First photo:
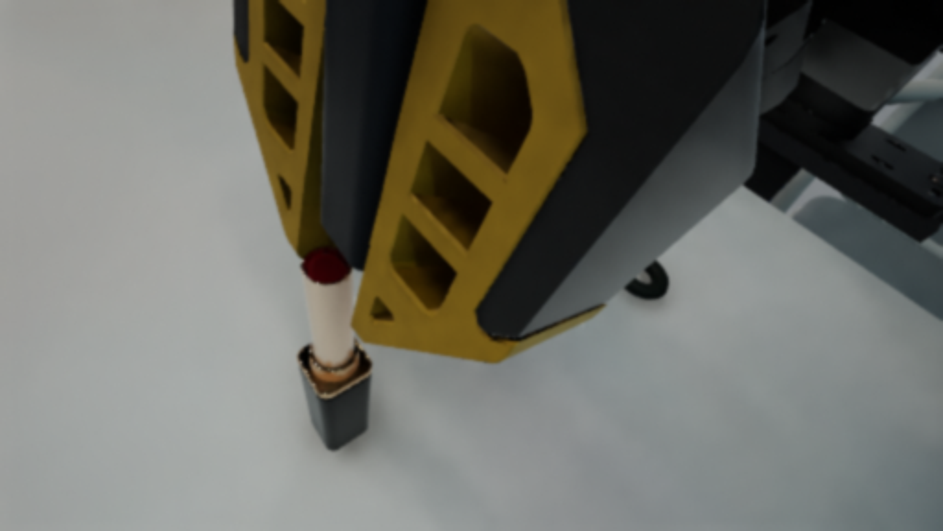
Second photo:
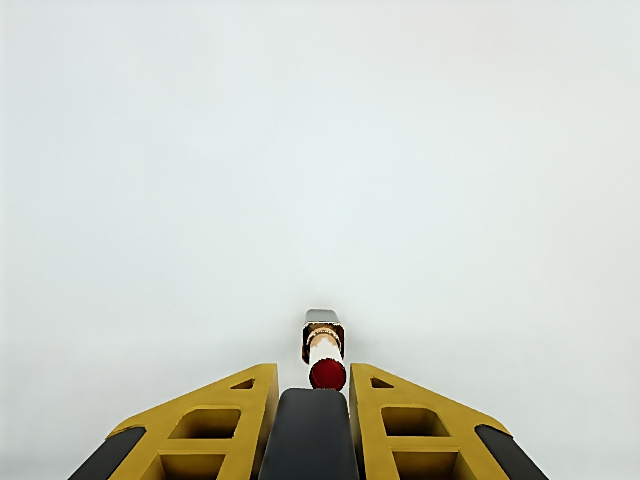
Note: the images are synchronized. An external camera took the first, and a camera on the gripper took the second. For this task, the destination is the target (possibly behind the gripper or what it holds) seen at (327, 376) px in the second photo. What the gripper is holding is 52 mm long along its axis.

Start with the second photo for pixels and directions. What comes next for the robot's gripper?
Tilt the held cap's rear end 4° toward the camera, pivoting on its leading end. Move the held cap 4.2 mm right and 7.1 mm toward the camera. Then slide it straight on.
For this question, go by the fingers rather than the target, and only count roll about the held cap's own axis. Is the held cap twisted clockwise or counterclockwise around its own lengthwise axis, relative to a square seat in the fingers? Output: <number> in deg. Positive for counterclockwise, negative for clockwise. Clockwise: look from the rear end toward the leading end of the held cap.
-3
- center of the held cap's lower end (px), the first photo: x=374, y=231
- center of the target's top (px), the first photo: x=327, y=264
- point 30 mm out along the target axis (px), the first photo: x=315, y=123
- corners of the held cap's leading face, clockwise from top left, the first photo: x=314, y=214, x=389, y=192, x=433, y=247, x=357, y=276
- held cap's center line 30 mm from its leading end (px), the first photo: x=400, y=65
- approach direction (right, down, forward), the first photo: [-0.20, 0.61, 0.77]
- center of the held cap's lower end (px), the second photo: x=311, y=423
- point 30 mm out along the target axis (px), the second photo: x=335, y=431
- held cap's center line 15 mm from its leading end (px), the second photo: x=309, y=465
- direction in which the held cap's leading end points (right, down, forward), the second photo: [0.00, 0.02, 1.00]
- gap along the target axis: 8.6 mm
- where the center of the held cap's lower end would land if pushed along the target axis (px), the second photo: x=312, y=408
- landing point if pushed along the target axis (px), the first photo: x=373, y=261
